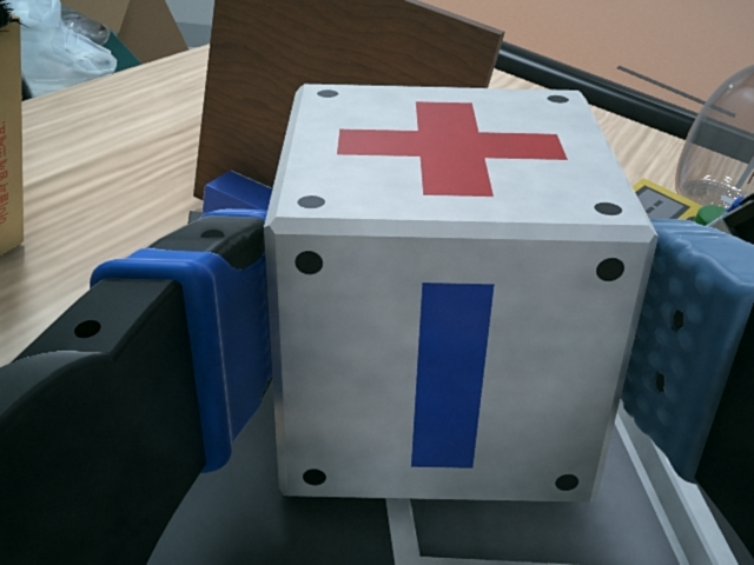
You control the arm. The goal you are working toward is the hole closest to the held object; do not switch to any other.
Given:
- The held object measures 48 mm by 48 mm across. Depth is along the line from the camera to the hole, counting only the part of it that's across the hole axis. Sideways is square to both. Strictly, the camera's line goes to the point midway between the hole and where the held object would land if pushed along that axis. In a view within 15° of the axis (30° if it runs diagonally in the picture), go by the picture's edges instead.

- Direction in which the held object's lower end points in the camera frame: [-0.02, 0.84, 0.55]

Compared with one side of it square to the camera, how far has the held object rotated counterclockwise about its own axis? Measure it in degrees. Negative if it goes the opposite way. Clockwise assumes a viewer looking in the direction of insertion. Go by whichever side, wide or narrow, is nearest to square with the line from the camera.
5
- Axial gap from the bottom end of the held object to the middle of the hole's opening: 5.0 mm
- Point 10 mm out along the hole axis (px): [552, 403]
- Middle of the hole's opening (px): [534, 444]
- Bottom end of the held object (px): [431, 399]
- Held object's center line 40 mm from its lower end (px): [446, 194]

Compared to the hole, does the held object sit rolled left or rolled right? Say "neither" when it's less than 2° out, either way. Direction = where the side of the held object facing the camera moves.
Left

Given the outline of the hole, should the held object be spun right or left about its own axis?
Right

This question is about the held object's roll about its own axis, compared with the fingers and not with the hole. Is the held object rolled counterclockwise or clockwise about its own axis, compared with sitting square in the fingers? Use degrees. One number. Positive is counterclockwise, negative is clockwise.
1
